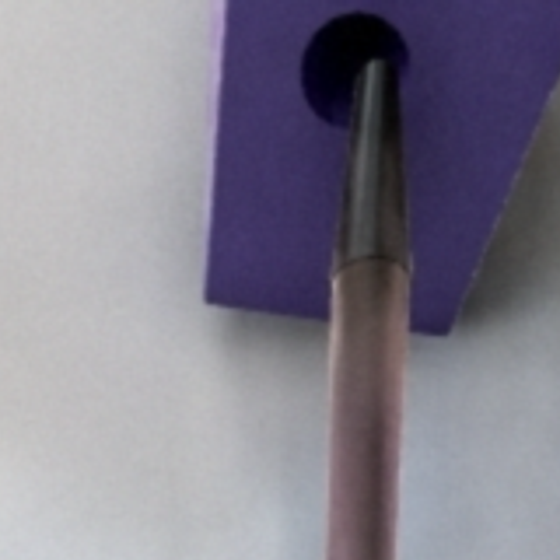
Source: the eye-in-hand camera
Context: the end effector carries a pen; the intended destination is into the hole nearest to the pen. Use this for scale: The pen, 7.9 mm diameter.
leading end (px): [378, 66]
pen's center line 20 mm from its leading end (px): [369, 321]
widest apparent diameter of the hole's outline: 119 px
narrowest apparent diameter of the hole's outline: 108 px
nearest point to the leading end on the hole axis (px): [354, 101]
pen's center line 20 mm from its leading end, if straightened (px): [370, 299]
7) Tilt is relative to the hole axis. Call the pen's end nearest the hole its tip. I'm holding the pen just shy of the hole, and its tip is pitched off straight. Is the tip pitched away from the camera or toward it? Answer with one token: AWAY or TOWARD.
TOWARD
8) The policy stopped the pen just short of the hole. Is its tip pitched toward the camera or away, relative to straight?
Its tip is pitched toward the camera.
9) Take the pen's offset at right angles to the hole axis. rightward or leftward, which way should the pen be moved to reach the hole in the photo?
leftward
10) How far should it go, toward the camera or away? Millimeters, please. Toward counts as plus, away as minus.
-3.1 mm
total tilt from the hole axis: 8 degrees
